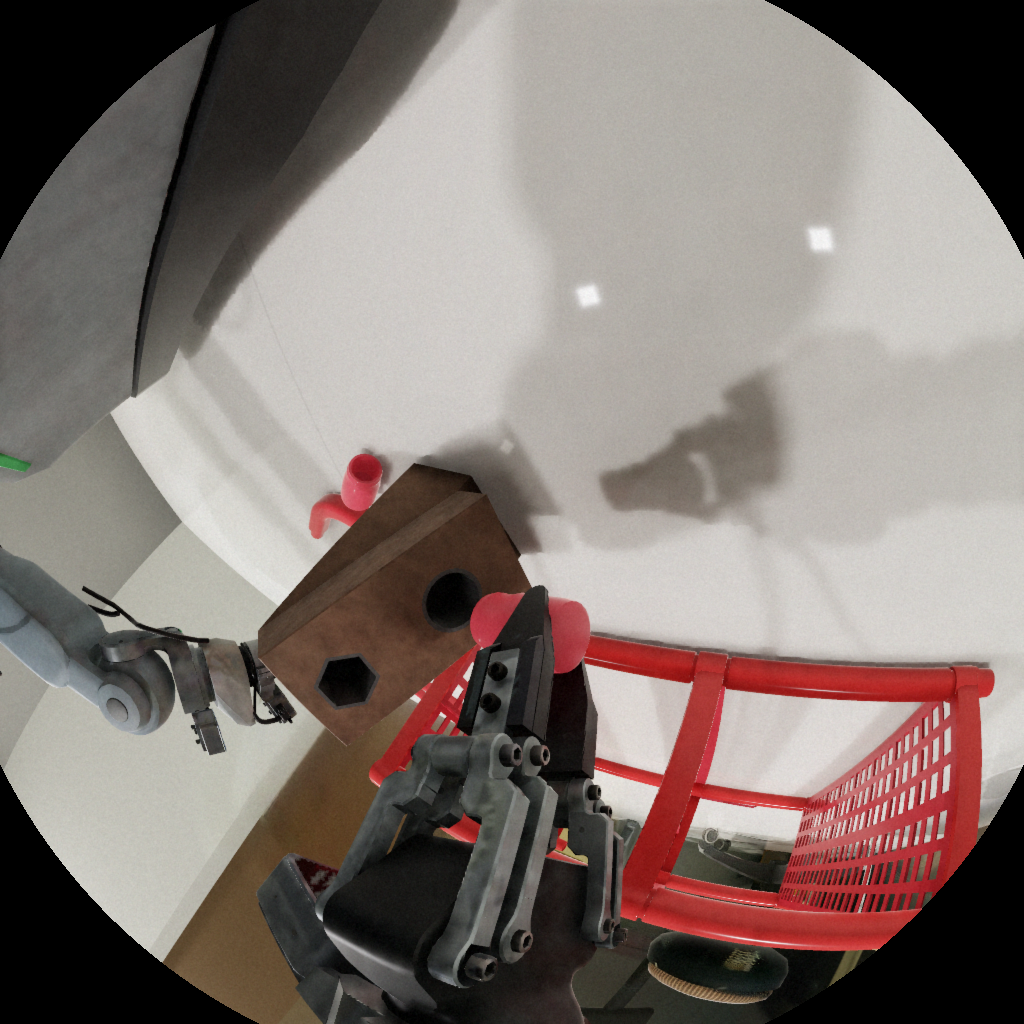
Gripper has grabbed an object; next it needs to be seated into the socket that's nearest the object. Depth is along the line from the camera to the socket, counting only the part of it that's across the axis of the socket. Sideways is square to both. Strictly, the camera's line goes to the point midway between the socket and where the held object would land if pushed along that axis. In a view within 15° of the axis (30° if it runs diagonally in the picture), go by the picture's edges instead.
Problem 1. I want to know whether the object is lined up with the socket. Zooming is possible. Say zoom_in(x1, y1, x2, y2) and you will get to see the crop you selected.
zoom_in(410, 520, 620, 730)
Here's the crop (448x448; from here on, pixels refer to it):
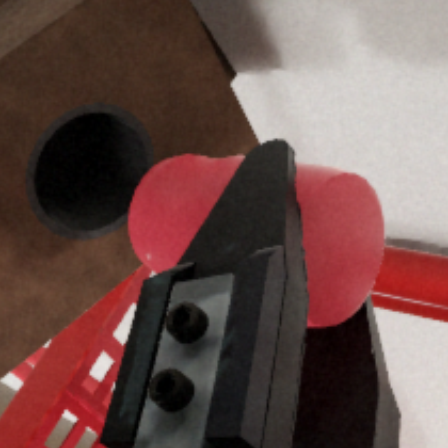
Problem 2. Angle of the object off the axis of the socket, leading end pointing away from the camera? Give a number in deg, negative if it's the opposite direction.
-3
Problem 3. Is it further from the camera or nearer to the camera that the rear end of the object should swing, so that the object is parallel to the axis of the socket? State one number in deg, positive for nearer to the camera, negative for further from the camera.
+3
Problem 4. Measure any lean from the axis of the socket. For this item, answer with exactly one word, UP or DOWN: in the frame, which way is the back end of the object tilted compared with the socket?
UP
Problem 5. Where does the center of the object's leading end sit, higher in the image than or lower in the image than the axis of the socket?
higher
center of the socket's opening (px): [92, 173]
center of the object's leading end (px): [175, 215]
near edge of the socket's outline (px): [45, 142]
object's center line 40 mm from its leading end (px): [338, 249]
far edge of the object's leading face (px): [211, 238]
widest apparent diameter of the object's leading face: 118 px
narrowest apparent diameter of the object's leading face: 88 px
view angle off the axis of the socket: 32°
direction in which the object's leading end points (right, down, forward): [-0.70, 0.05, 0.71]
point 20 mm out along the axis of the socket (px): [134, 201]
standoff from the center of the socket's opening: 34.2 mm
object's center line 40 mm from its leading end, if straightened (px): [307, 294]
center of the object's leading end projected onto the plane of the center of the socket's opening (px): [96, 166]
